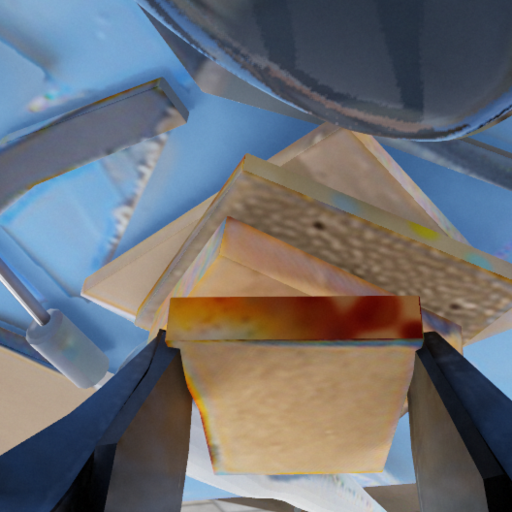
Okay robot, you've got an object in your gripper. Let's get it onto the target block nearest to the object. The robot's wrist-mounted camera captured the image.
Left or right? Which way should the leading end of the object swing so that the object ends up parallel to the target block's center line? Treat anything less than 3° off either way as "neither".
Right
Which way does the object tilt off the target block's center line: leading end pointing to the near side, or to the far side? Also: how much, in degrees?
Near side, 3.8°
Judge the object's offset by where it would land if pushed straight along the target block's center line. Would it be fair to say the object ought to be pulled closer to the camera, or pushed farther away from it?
pushed
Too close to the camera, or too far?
Too close.
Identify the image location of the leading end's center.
(297, 376)
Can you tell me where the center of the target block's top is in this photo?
(309, 356)
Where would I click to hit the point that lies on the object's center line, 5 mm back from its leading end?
(296, 401)
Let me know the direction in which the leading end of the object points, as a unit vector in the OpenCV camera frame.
[-0.02, -0.76, 0.65]
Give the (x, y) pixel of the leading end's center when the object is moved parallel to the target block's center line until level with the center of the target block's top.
(299, 349)
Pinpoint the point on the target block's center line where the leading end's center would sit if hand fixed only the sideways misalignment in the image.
(306, 383)
